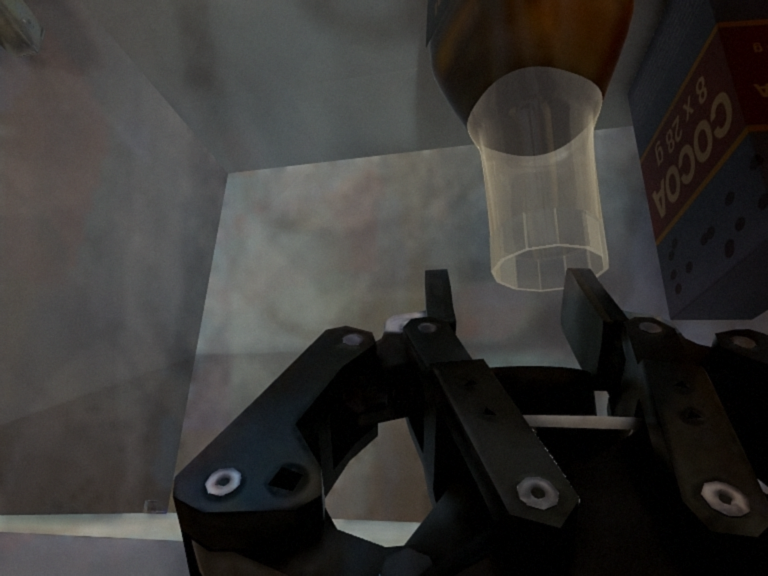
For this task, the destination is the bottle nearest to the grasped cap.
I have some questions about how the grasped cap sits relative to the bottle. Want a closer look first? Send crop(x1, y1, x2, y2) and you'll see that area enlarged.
crop(310, 140, 640, 470)
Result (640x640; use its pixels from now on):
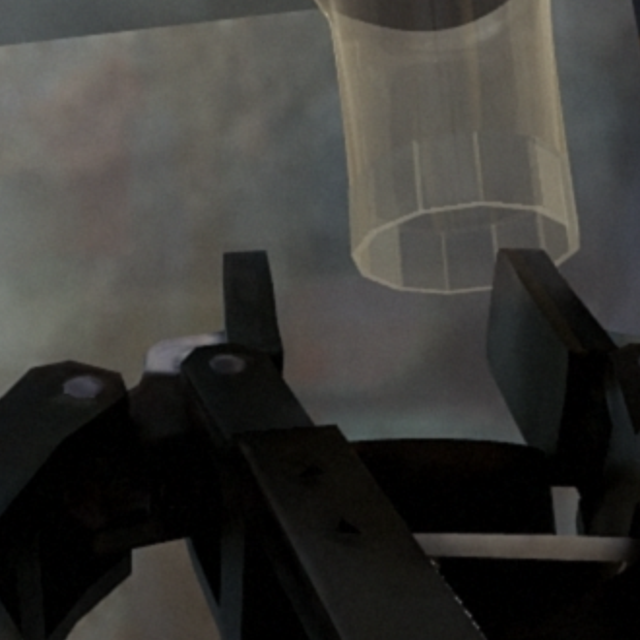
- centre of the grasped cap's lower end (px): [400, 458]
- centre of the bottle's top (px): [463, 252]
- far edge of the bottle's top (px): [463, 292]
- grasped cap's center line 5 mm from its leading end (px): [402, 492]
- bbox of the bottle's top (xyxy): [351, 202, 579, 293]
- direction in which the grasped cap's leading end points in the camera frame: [0.01, -0.96, 0.30]
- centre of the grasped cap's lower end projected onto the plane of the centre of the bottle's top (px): [387, 251]
